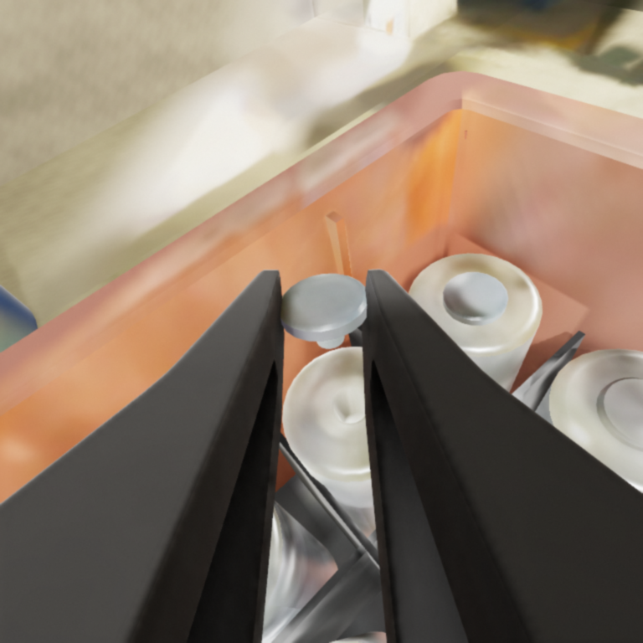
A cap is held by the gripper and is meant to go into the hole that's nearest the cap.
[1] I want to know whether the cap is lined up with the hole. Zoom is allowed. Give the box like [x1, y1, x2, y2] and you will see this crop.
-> [230, 240, 430, 440]
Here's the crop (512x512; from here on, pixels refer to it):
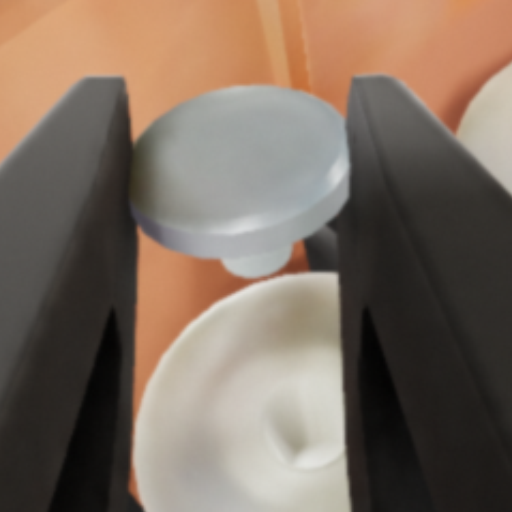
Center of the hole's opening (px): (306, 422)
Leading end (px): (256, 252)
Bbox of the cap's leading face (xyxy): [220, 227, 293, 278]
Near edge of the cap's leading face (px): (263, 277)
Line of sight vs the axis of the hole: 24.7°
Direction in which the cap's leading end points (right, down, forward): [0.16, 0.75, 0.65]
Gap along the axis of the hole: 26.4 mm
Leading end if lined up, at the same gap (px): (266, 270)
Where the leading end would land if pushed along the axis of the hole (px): (298, 406)
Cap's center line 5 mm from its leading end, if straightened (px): (246, 213)
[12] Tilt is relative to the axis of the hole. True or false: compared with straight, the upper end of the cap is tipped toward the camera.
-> False
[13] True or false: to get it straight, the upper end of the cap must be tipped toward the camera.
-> True
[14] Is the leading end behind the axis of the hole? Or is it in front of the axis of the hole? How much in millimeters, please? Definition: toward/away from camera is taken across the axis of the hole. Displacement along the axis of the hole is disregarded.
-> Behind, 1.7 mm
